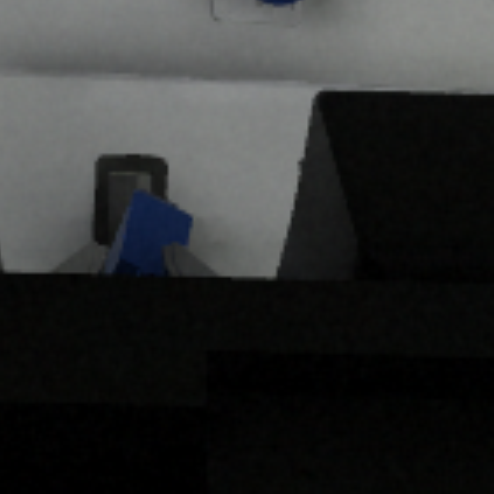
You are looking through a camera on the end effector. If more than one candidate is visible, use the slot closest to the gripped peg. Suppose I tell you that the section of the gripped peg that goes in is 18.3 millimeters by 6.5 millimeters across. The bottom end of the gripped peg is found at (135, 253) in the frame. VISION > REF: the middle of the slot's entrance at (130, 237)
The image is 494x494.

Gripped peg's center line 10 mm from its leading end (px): (135, 272)
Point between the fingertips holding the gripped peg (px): (130, 270)
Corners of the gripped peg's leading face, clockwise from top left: (140, 187), (177, 204), (130, 321), (92, 303)
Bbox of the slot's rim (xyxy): [106, 171, 153, 307]
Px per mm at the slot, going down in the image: 7.0
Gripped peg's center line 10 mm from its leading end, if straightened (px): (150, 254)
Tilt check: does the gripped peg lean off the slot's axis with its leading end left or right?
Right
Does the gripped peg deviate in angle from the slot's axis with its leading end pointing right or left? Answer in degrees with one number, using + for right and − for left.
13
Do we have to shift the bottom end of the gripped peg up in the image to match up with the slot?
Yes
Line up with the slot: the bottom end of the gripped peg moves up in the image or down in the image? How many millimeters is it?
Up, 2.2 mm
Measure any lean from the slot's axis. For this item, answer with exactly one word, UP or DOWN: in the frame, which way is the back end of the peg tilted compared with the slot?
DOWN
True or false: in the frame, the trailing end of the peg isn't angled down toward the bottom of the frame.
False
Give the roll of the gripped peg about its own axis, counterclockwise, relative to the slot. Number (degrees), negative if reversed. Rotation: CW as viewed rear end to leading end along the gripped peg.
-22
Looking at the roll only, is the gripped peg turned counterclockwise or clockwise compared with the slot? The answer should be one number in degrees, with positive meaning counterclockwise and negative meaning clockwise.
-22
